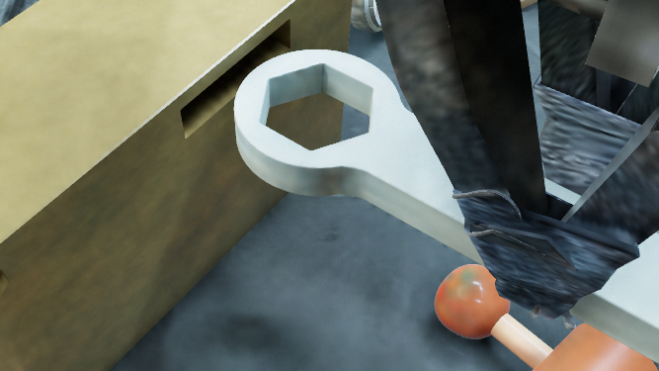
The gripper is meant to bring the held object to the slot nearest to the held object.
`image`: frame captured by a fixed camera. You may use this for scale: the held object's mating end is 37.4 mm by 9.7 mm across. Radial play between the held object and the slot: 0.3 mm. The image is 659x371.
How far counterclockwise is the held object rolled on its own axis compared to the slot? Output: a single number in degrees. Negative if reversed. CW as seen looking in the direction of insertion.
-4
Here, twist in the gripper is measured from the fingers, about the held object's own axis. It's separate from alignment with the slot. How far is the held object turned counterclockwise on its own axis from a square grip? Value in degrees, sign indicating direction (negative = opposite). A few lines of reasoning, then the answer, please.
Across its leading end, its midline runs from (233, 103) to (271, 68)
Square in the fingers, that would run from (233, 100) to (271, 71)
So it's rolled about 7° counterclockwise
So: 7
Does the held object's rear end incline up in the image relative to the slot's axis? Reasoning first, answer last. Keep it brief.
Leading end at (252, 85)
50 mm back along its center line: (439, 182)
If it were straight, that would be at (429, 198)
The difference has a component of 19.2 px up in the image
At about 4.76 px/mm, that's 19.2 / 4.76 = 4.0 mm
Its rear end leans asin(4.0 / 50) = 5° that way, so its leading end points down in the image
So: Yes
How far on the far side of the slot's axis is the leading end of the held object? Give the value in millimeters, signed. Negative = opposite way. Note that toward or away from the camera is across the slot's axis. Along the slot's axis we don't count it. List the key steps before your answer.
Leading end at (252, 85), slot at (239, 77)
Gap along the axis ≈ 4.0 mm
Pushed straight in, it lands at (239, 77)
Its miss has a component of 1.1 px farther from the camera
Scale that way ≈ 2.05 px/mm
Offset = 1.1 / 2.05 = 0.5 mm
So: 0.5
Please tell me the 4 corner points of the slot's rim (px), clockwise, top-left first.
(180, 110), (290, 18), (290, 48), (185, 139)
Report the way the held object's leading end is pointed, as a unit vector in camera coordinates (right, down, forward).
[-0.80, -0.45, 0.40]
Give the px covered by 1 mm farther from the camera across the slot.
2.1
